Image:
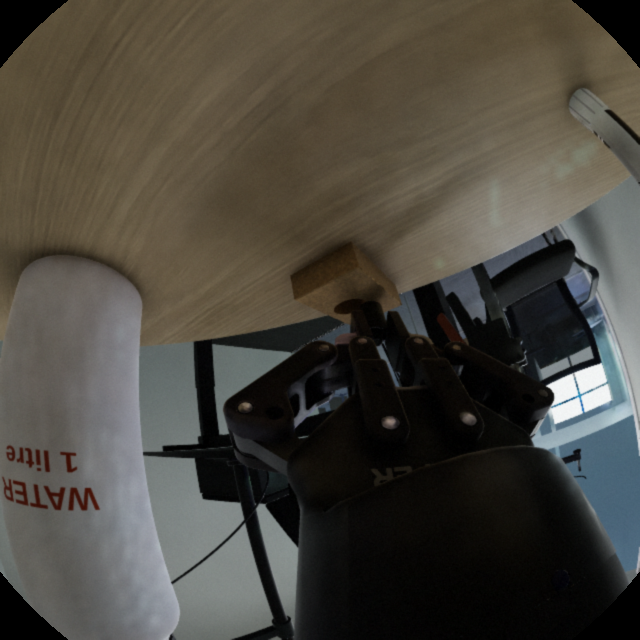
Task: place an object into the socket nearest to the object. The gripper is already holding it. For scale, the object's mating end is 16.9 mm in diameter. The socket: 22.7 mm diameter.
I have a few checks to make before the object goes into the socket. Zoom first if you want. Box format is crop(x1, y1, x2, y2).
crop(320, 250, 450, 380)
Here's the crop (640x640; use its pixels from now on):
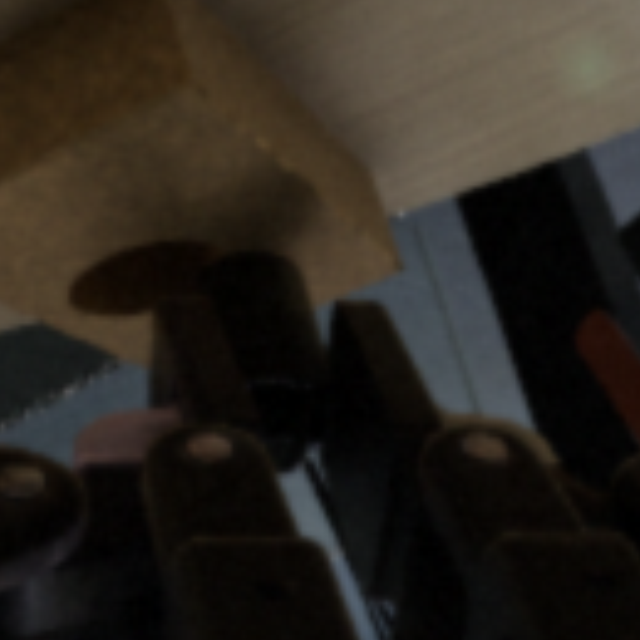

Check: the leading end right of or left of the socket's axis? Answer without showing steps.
right

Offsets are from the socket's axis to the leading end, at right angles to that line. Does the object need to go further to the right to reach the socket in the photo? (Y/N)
N

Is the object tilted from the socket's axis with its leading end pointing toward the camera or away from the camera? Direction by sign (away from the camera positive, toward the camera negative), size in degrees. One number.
+20.5

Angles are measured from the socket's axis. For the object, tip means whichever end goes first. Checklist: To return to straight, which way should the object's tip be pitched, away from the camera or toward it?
The tip should be pitched 20.5° toward the camera.

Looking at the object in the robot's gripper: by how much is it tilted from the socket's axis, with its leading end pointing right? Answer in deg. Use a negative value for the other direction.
+6.5

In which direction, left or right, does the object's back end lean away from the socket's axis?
left
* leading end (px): (248, 289)
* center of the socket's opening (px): (147, 279)
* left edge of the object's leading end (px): (192, 300)
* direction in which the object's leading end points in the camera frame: [0.01, -0.75, 0.66]
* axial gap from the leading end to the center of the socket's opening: 6.2 mm
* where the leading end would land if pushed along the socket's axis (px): (236, 249)
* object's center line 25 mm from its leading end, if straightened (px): (298, 460)
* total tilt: 21.5°
